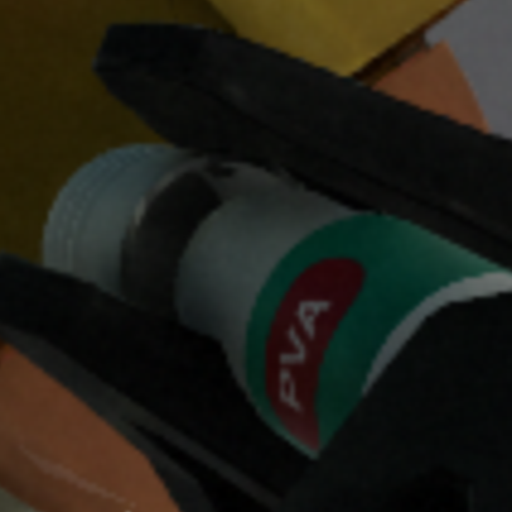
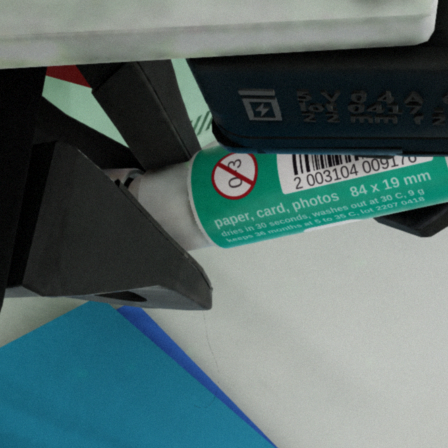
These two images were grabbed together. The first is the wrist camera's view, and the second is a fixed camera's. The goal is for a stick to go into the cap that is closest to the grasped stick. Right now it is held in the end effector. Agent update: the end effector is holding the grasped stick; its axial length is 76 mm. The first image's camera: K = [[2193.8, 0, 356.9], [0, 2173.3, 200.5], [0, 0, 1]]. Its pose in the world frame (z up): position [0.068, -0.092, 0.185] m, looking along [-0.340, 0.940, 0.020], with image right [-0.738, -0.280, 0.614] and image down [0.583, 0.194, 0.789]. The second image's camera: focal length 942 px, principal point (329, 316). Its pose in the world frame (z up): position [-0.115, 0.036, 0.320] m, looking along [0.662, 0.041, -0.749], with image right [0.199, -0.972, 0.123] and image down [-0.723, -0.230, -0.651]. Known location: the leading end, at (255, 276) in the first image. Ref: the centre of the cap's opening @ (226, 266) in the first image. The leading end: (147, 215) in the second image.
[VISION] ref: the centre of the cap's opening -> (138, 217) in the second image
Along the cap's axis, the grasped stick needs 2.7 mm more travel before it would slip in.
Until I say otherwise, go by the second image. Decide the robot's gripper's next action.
Tilt the stick's back end 11° down in the image and 6° farther from the camera, pivoting on its leading end. Move the stick 1 mm down in the image and 2 mm farther from the camera. Then push it straight in.
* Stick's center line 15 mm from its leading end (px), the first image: (346, 329)
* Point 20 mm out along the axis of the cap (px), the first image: (330, 286)
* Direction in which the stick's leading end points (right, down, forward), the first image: [-0.51, -0.25, 0.82]
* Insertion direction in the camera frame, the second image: [-0.96, -0.03, 0.26]
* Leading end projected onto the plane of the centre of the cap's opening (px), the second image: (134, 215)
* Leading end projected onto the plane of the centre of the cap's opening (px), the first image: (242, 273)
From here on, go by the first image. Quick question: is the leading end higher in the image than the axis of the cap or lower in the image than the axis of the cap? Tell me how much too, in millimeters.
0 mm
